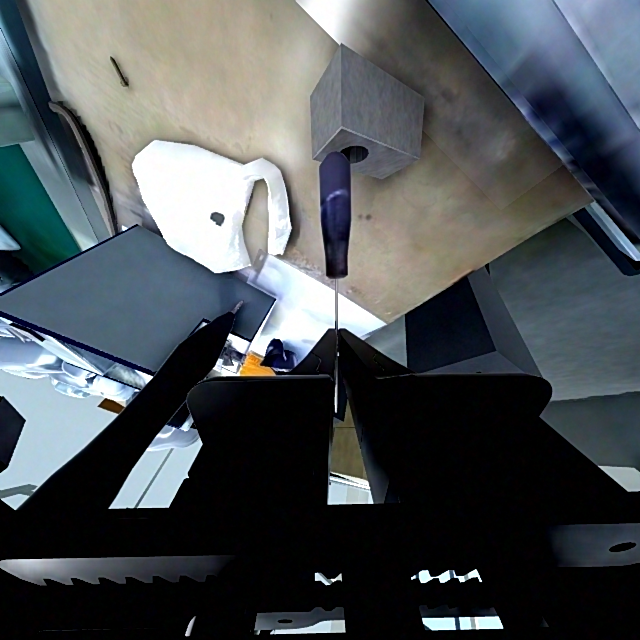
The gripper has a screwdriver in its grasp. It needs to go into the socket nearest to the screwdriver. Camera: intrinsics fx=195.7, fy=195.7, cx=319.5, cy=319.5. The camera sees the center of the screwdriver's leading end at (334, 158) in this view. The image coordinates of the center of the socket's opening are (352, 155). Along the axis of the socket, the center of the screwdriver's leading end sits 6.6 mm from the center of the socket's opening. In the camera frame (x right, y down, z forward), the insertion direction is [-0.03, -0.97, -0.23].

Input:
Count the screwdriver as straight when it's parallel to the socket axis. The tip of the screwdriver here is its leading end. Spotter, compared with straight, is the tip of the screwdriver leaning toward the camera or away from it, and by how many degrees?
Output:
Away from the camera, 4°
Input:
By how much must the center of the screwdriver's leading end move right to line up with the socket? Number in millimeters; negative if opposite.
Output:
+9.2
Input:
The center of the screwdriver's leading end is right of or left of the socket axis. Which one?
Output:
Left
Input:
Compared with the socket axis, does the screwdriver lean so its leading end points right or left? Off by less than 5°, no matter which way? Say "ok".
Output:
ok
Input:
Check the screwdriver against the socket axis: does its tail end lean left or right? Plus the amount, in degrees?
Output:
0°
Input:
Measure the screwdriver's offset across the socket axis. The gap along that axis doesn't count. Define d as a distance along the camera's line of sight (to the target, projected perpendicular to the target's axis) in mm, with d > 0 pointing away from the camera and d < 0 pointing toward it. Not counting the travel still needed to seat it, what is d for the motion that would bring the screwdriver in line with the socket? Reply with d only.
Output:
12.7
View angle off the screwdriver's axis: 60°
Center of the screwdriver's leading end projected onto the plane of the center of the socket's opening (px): (334, 142)
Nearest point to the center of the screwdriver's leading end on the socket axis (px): (352, 169)
